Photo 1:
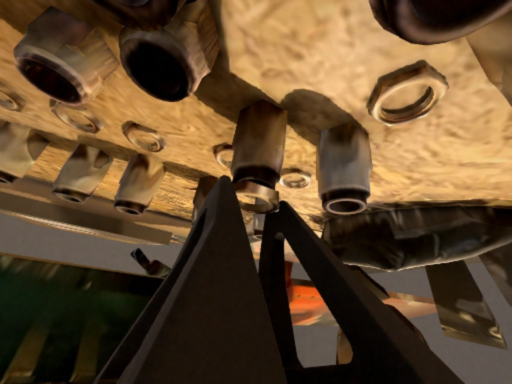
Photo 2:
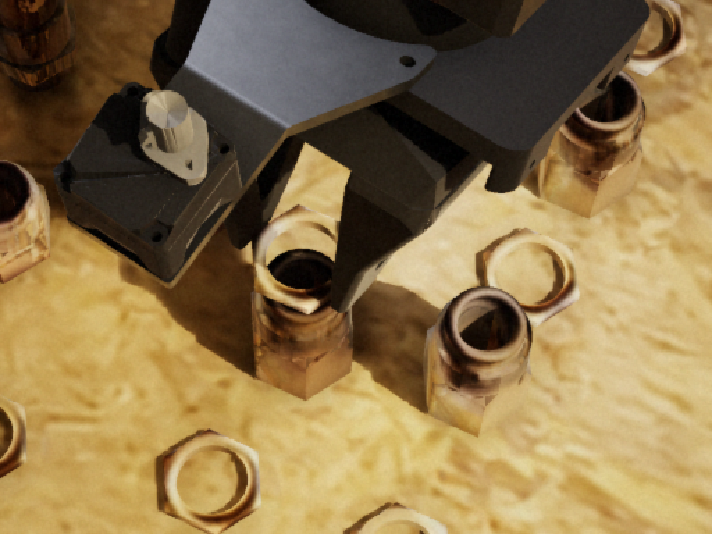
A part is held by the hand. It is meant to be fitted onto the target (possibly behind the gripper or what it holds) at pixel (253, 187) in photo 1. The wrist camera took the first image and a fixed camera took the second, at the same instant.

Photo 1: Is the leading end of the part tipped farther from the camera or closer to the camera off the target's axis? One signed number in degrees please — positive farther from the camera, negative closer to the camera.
-1
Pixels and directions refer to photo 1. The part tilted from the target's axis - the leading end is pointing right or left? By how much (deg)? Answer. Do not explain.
1° right
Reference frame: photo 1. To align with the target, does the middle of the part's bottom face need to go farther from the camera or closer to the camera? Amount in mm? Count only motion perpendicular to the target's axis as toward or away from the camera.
3.8 mm farther
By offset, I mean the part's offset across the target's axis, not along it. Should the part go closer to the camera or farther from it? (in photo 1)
Farther
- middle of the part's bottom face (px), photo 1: (251, 196)
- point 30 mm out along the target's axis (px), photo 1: (242, 250)
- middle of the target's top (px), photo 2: (302, 285)
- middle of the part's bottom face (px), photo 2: (303, 261)
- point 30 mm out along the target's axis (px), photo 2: (302, 235)
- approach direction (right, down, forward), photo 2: [-0.03, 0.42, 0.91]
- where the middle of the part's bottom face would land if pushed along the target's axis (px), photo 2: (303, 272)
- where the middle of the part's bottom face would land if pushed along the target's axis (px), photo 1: (253, 183)
